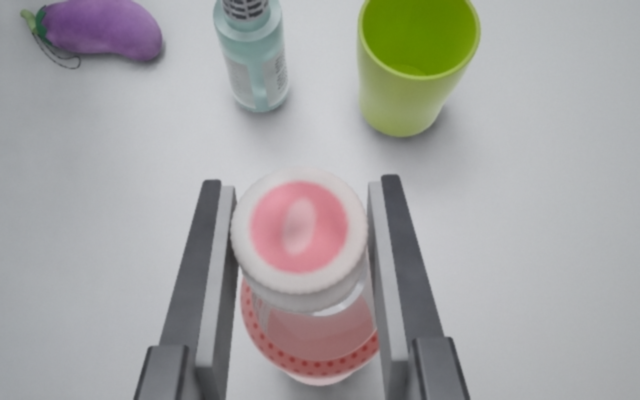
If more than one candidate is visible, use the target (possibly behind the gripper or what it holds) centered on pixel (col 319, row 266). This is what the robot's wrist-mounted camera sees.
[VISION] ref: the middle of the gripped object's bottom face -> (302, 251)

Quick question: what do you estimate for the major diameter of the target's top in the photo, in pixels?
98 px

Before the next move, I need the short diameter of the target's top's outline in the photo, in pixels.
95 px

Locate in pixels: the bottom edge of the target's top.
(319, 316)

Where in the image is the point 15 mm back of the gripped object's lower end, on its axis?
(299, 230)

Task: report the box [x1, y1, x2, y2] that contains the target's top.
[270, 220, 367, 315]

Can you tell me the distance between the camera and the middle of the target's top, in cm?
18.4 cm

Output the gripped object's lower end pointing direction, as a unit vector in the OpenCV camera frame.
[0.01, 0.39, 0.92]

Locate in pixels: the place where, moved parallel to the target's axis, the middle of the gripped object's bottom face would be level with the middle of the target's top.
(305, 284)

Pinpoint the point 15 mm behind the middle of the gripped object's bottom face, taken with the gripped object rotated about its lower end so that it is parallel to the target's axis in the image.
(301, 235)

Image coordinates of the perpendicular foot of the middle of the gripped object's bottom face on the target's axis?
(319, 230)

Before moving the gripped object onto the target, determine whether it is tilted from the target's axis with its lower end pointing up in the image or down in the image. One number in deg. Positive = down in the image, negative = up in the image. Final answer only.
4.2

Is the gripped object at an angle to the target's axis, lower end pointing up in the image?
no

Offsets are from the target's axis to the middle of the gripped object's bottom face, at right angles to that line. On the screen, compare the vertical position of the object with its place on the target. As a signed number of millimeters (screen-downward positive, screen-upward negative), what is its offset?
+5.5 mm

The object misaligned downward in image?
Yes

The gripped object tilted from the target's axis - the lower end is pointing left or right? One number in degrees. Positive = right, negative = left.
1.0
